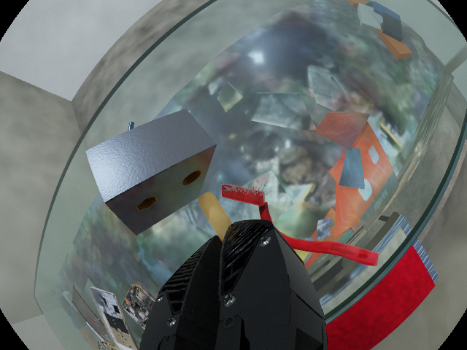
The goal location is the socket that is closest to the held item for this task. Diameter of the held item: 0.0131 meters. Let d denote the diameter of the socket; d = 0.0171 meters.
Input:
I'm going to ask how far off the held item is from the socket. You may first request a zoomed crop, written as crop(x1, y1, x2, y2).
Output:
crop(170, 130, 270, 230)
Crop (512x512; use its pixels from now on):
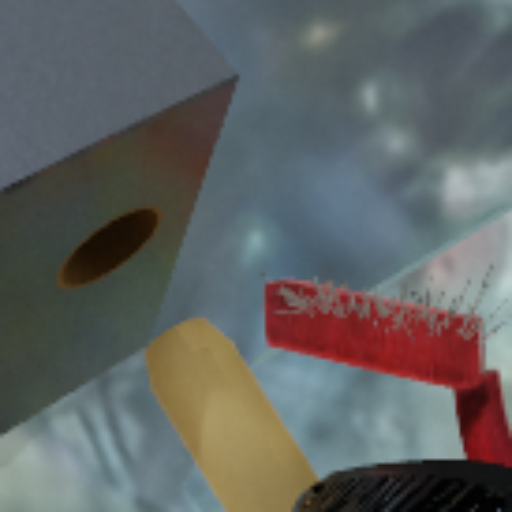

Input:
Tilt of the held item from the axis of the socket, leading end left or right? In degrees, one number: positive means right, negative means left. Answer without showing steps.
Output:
6

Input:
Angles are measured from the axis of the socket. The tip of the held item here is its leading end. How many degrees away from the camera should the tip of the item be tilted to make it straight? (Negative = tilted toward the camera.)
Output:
-5°

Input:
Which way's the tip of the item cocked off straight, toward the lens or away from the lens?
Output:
Away
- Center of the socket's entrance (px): (110,248)
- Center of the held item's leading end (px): (175,338)
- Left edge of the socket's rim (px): (62,283)
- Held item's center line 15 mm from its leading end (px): (230,427)
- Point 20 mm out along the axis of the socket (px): (190,356)
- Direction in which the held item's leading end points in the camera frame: [-0.54, -0.78, 0.32]
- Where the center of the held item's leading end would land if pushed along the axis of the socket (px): (109,248)
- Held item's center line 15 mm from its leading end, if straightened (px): (239,422)
